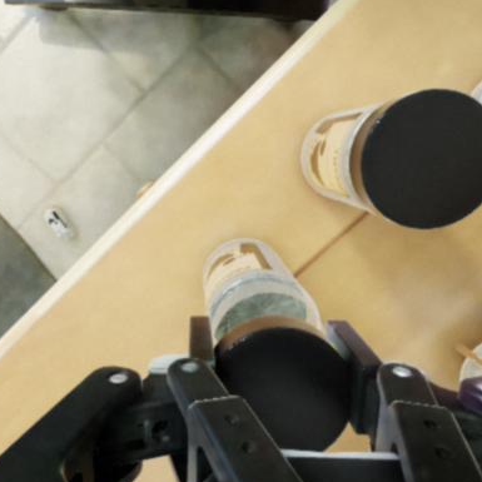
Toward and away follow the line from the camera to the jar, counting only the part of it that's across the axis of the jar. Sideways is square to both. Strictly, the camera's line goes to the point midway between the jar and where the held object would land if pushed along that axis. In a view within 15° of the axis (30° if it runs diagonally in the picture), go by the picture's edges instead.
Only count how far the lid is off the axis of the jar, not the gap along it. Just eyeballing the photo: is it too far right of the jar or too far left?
It's too far left.
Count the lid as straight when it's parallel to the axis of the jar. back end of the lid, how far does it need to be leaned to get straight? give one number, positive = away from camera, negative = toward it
+2°
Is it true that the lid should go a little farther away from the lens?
No
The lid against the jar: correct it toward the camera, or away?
toward the camera
